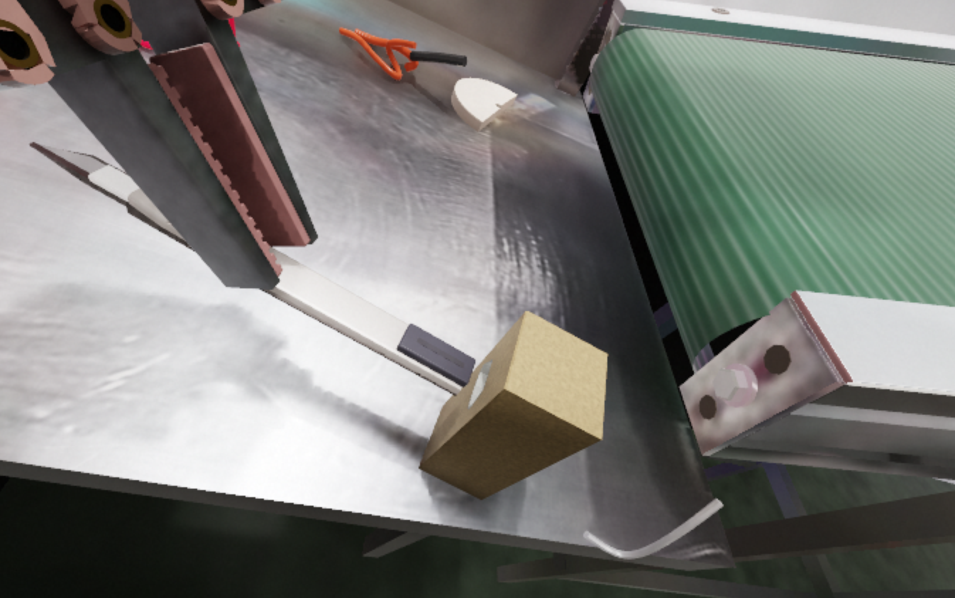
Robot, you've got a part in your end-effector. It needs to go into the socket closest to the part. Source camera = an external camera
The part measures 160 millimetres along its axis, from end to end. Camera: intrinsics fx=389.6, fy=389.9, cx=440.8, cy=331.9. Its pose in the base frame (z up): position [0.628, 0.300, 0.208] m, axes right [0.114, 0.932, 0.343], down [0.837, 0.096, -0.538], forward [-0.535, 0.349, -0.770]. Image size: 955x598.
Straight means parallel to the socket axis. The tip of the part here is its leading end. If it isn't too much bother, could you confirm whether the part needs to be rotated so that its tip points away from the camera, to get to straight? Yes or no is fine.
No
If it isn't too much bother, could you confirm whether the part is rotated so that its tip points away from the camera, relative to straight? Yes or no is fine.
Yes
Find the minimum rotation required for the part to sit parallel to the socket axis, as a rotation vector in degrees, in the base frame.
[3, -2, 0]
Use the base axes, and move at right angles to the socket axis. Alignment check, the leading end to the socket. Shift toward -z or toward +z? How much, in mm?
0 mm
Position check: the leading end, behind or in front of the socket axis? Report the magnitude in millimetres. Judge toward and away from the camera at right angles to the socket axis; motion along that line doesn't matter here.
Hard to tell from this view: somewhere between 9 mm in front and 2 mm behind. I'd look again from closer, or from another side.
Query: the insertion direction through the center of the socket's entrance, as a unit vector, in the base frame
[0.45, 0.89, 0.00]
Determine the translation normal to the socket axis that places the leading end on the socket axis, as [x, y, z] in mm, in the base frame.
[-0.3, 0.2, 0.2]
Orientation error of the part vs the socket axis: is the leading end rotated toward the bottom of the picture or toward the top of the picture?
down
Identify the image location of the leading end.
(467, 376)
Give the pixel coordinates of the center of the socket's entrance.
(480, 381)
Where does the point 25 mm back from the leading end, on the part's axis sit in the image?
(408, 342)
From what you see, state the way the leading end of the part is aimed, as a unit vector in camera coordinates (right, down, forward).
[0.86, 0.49, 0.12]
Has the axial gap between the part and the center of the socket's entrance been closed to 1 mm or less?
no
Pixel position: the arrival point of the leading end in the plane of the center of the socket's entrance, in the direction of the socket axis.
(480, 382)
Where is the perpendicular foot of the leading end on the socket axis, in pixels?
(468, 375)
